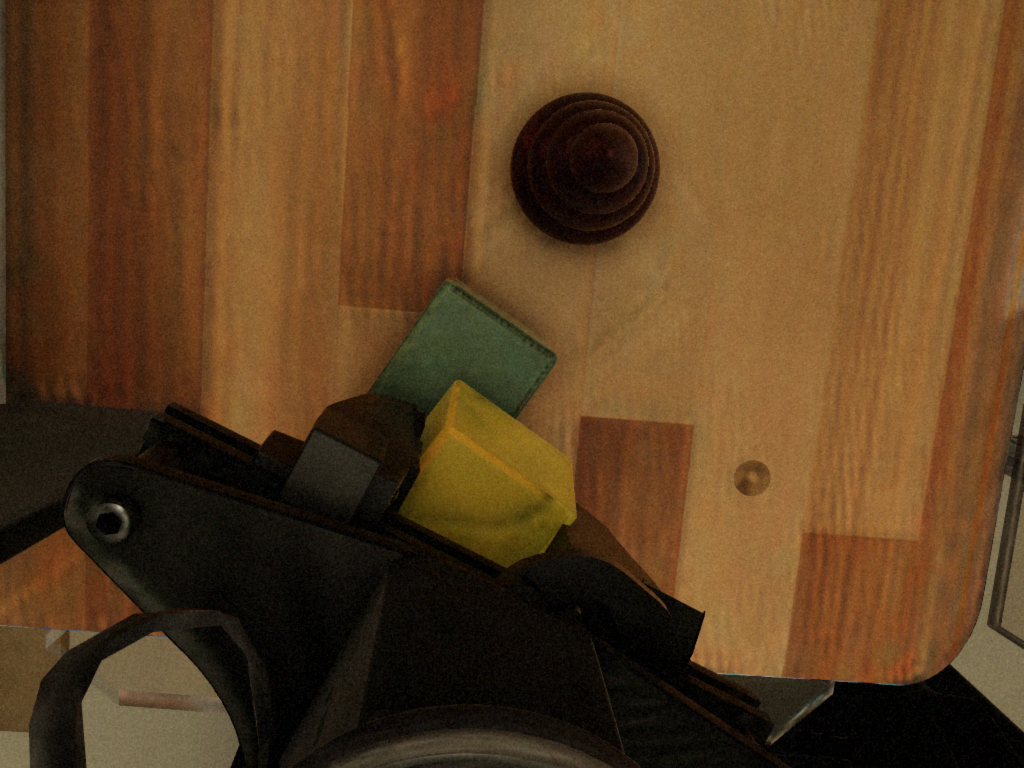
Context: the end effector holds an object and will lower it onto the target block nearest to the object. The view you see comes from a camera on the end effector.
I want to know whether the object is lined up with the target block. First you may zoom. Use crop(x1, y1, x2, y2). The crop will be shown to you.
crop(170, 100, 770, 700)
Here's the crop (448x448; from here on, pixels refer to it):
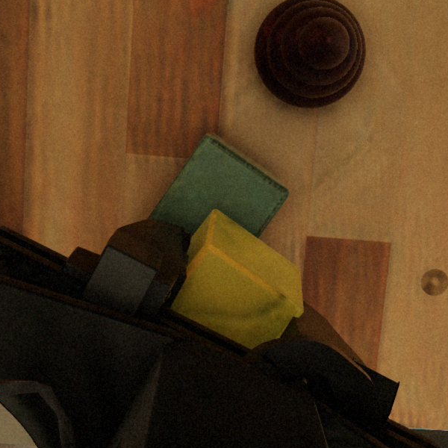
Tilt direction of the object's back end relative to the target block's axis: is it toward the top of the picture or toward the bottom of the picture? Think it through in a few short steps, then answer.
Leading end at [225, 277]
20 mm back along its center line: [222, 309]
If it were straight, that would be at [225, 298]
The difference has a component of 10.9 px toward the bottom of the picture
At about 3.96 px/mm, that's 10.9 / 3.96 = 2.8 mm
Its back end leans asin(2.8 / 20) = 8° that way, so its leading end points toward the top of the picture
So: down
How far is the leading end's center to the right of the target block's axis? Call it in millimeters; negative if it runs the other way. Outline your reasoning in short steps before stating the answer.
Leading end at [225, 277], target block at [187, 251]
Gap along the axis ≈ 11.6 mm
Pushed straight on, it lands at [226, 267]
Its miss has a component of 38.6 px right
Scale that way ≈ 3.48 px/mm
Offset = 38.6 / 3.48 = 11.1 mm
So: 11.1
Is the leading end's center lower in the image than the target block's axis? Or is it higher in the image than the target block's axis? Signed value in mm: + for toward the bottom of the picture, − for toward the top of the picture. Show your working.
Leading end at [225, 277], target block at [187, 251]
Gap along the axis ≈ 11.6 mm
Pushed straight on, it lands at [226, 267]
Its miss has a component of 16.8 px toward the bottom of the picture
Scale that way ≈ 3.4 px/mm
Offset = 16.8 / 3.4 = 4.9 mm
So: 4.9
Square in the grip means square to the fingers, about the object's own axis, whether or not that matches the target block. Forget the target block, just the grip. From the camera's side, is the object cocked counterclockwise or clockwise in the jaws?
clockwise
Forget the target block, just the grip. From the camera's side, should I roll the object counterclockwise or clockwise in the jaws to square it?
counterclockwise
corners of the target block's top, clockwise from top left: [206, 133], [291, 193], [170, 363], [85, 308]
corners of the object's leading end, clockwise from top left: [214, 206], [300, 268], [236, 345], [151, 287]
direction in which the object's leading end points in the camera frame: [0.00, -0.29, 0.96]
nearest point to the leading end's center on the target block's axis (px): [184, 260]
